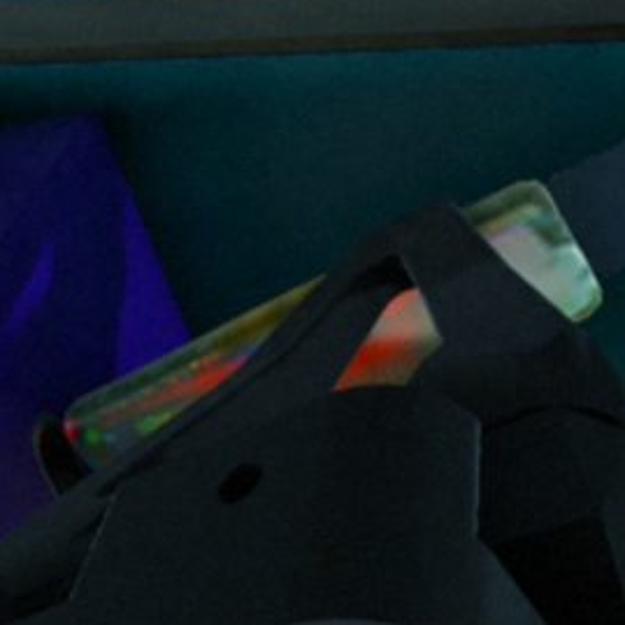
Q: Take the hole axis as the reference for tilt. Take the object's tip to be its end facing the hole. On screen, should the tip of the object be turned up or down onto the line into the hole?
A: up

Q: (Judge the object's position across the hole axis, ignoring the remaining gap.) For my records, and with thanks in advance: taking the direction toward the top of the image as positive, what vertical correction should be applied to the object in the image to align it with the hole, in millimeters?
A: -3 mm
